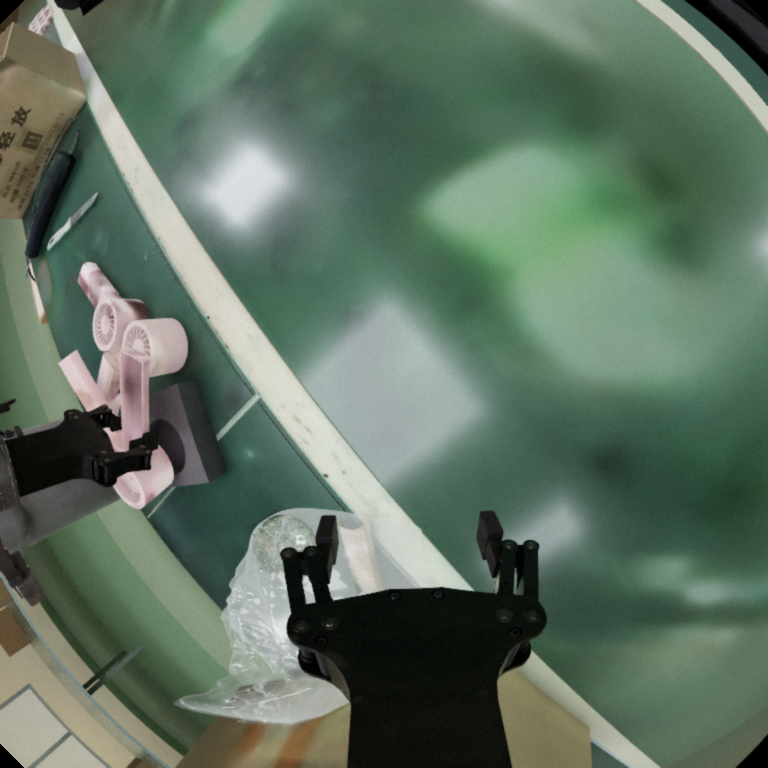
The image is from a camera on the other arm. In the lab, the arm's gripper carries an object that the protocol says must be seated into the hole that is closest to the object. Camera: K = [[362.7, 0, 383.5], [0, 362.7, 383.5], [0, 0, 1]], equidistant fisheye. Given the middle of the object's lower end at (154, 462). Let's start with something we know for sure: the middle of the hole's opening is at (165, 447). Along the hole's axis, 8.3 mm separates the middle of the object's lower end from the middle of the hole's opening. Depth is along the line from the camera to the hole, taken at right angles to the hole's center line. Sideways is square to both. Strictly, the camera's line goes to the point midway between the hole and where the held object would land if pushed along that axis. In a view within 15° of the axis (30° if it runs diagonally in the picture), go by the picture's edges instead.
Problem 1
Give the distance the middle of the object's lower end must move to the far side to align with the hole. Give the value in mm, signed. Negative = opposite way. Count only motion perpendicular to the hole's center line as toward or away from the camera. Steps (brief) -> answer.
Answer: Leading end at (154, 462), hole at (165, 447)
Gap along the axis ≈ 8.3 mm
Pushed straight in, it lands at (159, 460)
Its miss has a component of 10.2 px to the far side
Scale that way ≈ 0.51 px/mm
Offset = 10.2 / 0.51 = 20.0 mm
=> -20.0
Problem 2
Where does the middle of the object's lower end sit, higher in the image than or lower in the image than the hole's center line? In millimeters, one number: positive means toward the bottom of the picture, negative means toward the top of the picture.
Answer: 10.1
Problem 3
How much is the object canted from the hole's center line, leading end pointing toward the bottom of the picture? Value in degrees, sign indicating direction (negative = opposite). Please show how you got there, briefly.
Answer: Leading end at (154, 462)
30 mm back along its center line: (136, 475)
If it were straight, that would be at (134, 471)
The difference has a component of 4.6 px toward the bottom of the picture
At about 0.96 px/mm, that's 4.6 / 0.96 = 4.8 mm
Its rear end leans asin(4.8 / 30) = 9° that way, so its leading end points toward the top of the picture
=> -9
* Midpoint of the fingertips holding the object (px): (144, 429)
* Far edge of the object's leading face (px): (142, 467)
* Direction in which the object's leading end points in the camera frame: [0.21, -0.31, 0.93]
